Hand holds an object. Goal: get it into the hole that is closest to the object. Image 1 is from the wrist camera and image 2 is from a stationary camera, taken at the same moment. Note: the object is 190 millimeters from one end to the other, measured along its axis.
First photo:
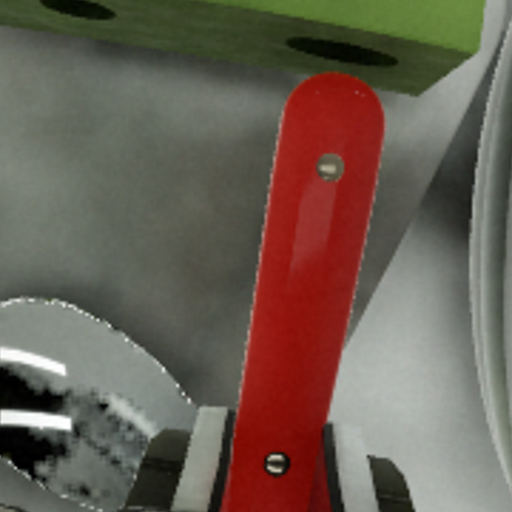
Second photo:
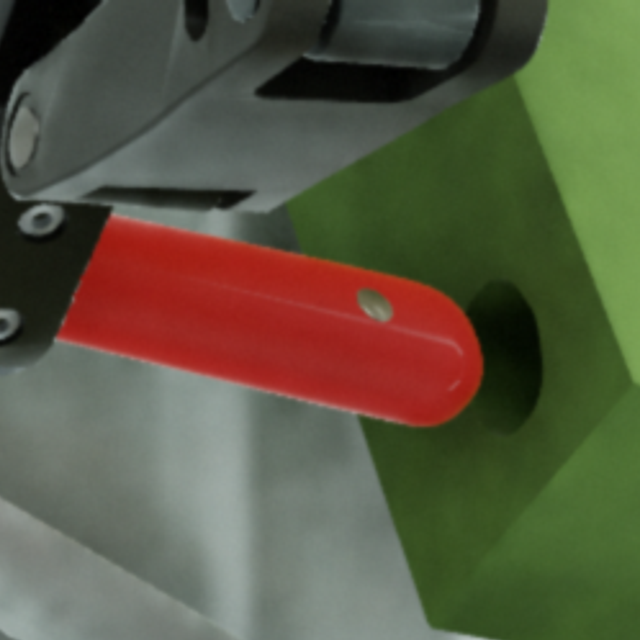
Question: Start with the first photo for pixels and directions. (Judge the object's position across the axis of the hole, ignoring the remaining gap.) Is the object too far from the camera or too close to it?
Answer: Too far from the camera, by 1.8 mm.
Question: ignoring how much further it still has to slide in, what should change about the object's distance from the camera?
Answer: make it closer
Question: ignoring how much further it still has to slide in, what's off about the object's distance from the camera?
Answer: it's too far
